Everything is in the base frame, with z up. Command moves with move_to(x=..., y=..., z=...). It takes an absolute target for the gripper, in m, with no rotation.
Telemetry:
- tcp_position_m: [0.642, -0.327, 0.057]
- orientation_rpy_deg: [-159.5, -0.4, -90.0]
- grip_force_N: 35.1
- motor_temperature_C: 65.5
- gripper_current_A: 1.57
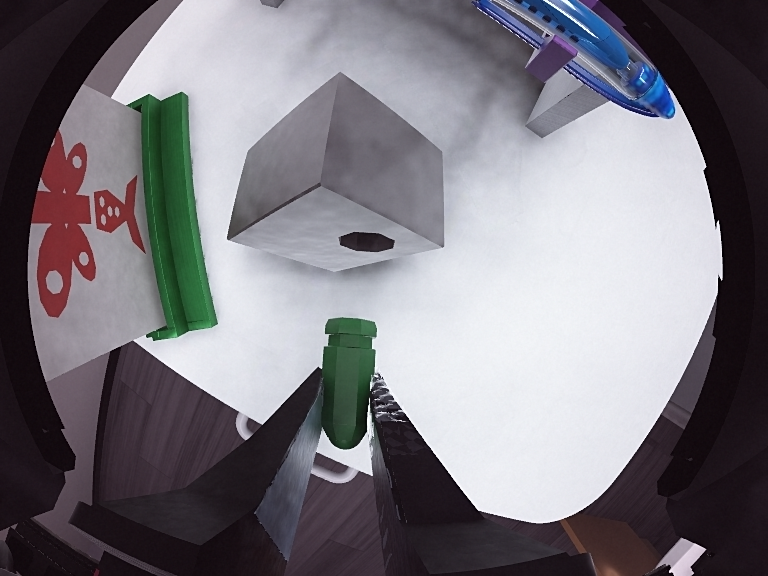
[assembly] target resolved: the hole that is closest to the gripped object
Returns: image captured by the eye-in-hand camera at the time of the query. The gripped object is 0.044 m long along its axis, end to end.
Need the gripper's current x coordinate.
0.642
